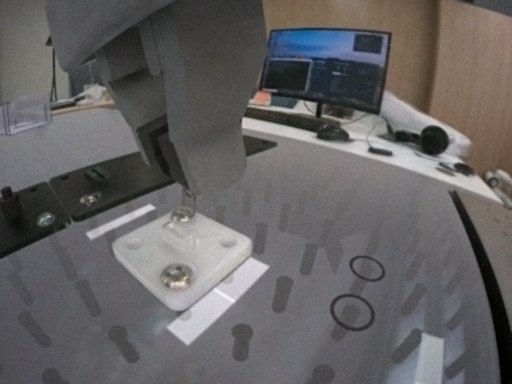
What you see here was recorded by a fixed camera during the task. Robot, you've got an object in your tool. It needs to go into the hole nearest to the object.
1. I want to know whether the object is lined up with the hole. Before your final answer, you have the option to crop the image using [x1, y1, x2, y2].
[120, 160, 220, 260]
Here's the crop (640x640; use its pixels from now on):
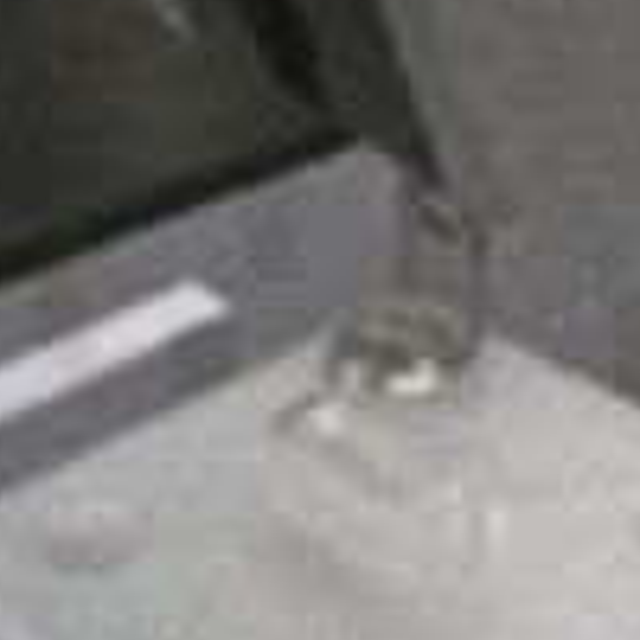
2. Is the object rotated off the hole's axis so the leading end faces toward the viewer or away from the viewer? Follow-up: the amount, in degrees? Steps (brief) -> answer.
If it were straight, the object would be seen about 58° from end-on
It's seen about 61° from end-on
Its tail end leans 61 - 58 = 3° away from the viewer, so its leading end points toward the viewer
Answer: Toward, 3°
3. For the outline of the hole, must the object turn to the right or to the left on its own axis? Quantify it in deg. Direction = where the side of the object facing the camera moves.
Right, 9°
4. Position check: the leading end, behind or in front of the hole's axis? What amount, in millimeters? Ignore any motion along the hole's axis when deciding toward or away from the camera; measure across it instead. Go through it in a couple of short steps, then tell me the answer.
Leading end at (438, 368), hole at (374, 441)
Gap along the axis ≈ 3.1 mm
Pushed straight in, it lands at (441, 414)
Its miss has a component of 22.2 px away from the viewer
Scale that way ≈ 9.98 px/mm
Offset = 22.2 / 9.98 = 2.2 mm
Answer: Behind, 2.2 mm
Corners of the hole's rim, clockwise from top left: (304, 415), (334, 399), (450, 467), (419, 485)
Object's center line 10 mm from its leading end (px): (442, 200)
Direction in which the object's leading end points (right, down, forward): [-0.14, 0.92, 0.36]
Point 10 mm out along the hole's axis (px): (361, 280)
